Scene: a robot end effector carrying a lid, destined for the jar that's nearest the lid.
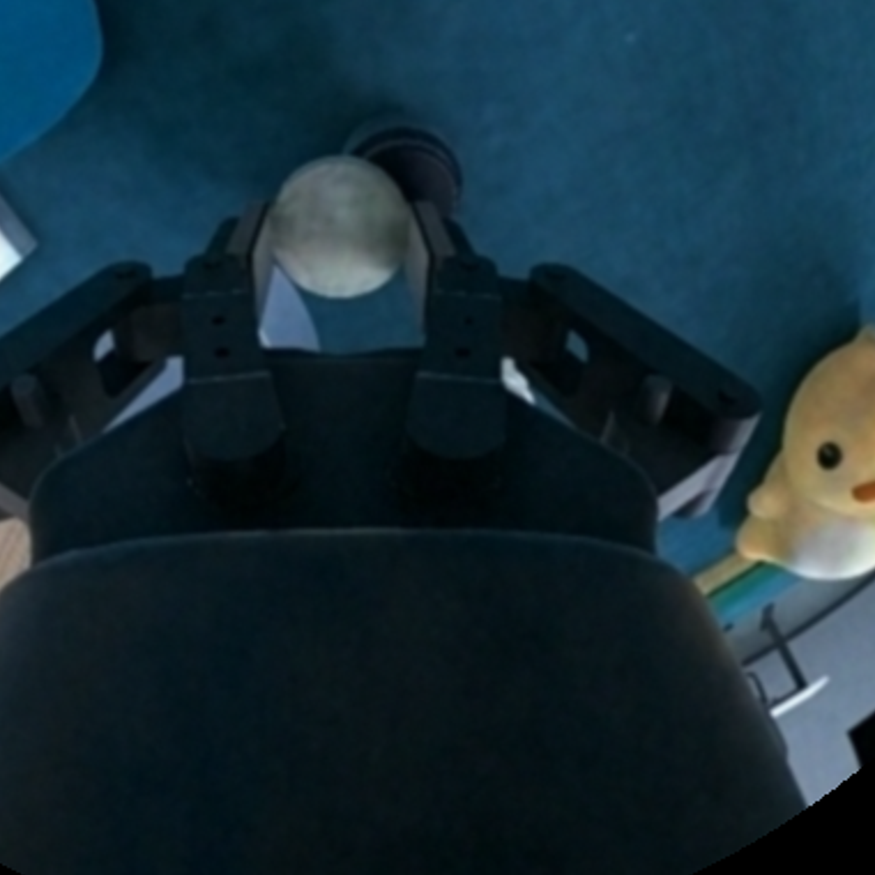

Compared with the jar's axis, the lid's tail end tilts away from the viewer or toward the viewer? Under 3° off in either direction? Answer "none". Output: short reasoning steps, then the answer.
If it were straight, the lid would be seen about 24° from end-on
It's seen about 16° from end-on
Its tail end leans 24 - 16 = 8° toward the viewer, so its leading end points away from the viewer
So: Toward
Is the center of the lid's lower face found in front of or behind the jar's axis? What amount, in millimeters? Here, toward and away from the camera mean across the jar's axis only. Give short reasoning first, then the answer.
Leading end at (340,222), jar at (405,200)
Gap along the axis ≈ 5.1 mm
Pushed straight on, it lands at (340,215)
Its miss has a component of 7.3 px away from the viewer
Scale that way ≈ 3.03 px/mm
Offset = 7.3 / 3.03 = 2.4 mm
So: 2.4 mm behind
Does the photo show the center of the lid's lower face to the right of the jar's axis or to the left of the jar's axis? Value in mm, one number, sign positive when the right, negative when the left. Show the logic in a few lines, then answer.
Leading end at (340,222), jar at (405,200)
Gap along the axis ≈ 5.1 mm
Pushed straight on, it lands at (340,215)
Its miss has a component of 66.1 px to the left
Scale that way ≈ 3.29 px/mm
Offset = 66.1 / 3.29 = 20.1 mm
So: -20.1
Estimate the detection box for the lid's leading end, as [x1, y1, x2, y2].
[273, 155, 406, 284]
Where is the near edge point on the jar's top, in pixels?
(400,146)
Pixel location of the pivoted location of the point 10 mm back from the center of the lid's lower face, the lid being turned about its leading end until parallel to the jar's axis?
(339,236)
